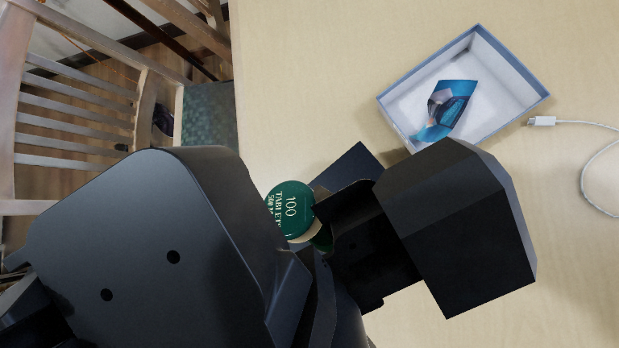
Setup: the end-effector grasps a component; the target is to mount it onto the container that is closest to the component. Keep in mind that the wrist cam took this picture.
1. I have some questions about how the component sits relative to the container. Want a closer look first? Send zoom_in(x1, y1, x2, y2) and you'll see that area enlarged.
zoom_in(260, 150, 370, 260)
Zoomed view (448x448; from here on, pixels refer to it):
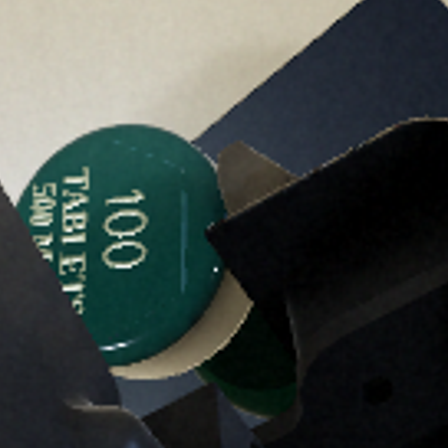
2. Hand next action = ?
Swing the component's tail end 7° right and 14° toward the bottom of the picture, pivoting on its leading end. Move the component 11 mm right and 10 mm toward the bottom of the picture. Then guide it straight on.
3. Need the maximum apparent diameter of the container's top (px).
162
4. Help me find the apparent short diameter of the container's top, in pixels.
155
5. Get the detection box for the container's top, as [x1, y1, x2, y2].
[180, 229, 336, 390]
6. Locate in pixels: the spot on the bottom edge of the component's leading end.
(141, 380)
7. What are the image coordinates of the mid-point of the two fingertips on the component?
(130, 234)
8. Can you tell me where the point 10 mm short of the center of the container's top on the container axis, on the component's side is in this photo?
(244, 313)
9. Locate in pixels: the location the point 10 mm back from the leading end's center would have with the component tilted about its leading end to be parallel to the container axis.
(135, 264)
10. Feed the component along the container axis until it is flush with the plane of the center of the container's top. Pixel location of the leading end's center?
(203, 258)
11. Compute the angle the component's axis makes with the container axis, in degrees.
15
